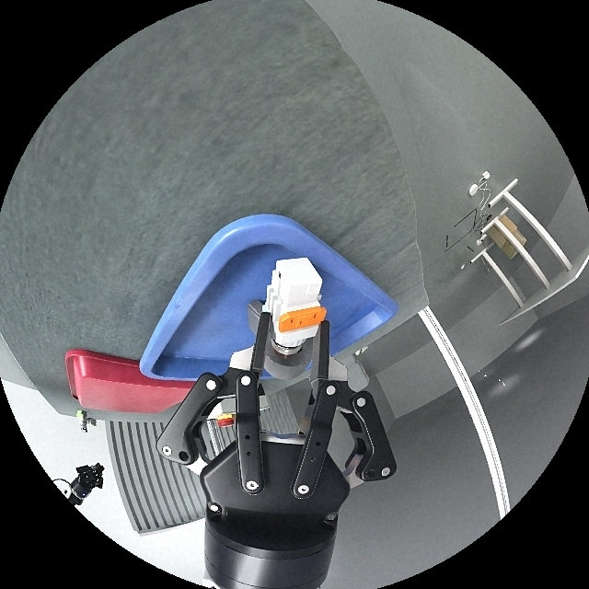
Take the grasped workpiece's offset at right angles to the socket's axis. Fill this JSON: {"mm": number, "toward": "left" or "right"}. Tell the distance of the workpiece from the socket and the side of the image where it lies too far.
{"mm": 1.6, "toward": "left"}

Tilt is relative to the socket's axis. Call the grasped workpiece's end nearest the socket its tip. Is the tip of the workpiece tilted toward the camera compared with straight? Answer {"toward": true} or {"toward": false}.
{"toward": true}

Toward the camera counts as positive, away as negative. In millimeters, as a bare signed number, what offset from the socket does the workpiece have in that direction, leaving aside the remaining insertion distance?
10.2

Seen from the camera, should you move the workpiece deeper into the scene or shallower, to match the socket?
Deeper
